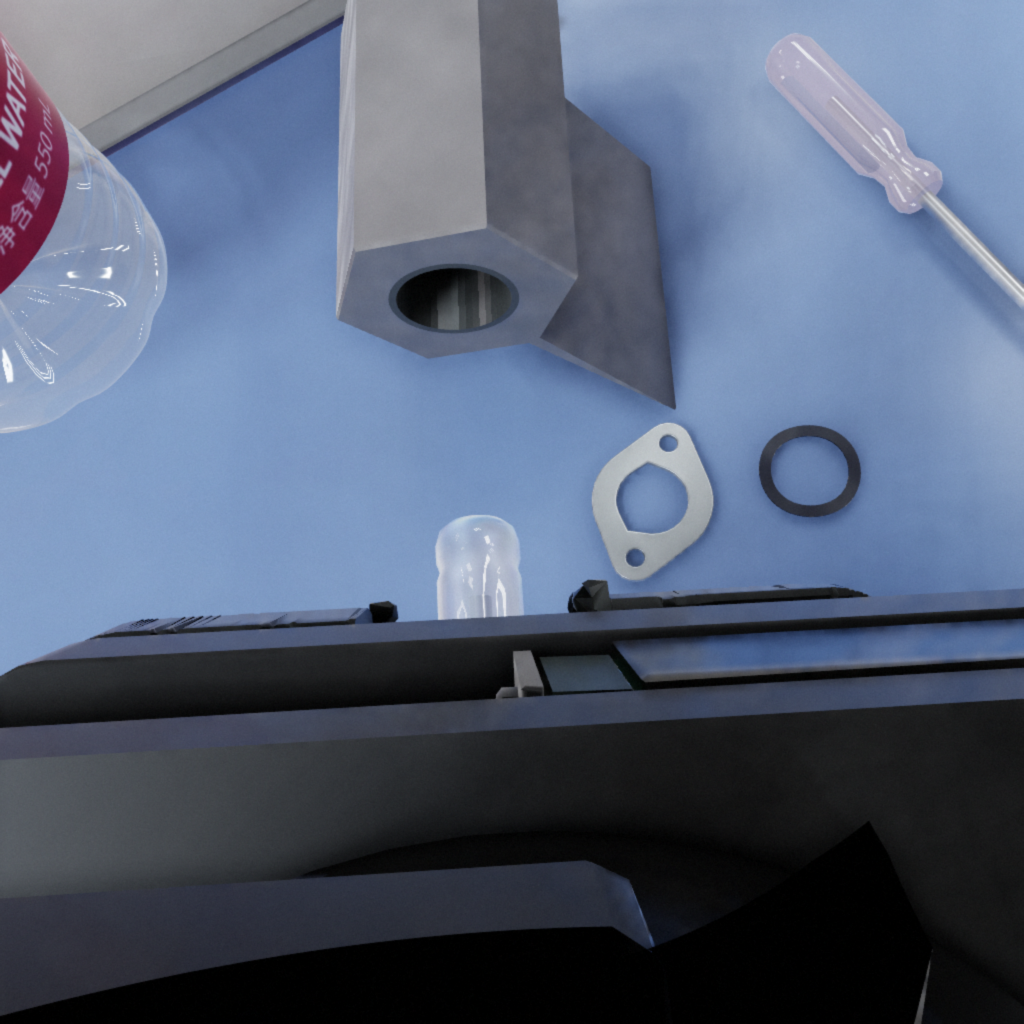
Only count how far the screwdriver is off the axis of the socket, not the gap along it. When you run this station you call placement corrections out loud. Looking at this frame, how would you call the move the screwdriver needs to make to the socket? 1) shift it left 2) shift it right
1
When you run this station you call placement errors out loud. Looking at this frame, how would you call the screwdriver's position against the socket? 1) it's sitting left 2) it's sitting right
2
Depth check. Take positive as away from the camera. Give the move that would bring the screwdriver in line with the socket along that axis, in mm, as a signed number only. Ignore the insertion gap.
-11
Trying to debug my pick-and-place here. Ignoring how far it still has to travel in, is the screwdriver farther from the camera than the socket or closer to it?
Farther
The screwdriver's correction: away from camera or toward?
Toward the camera.
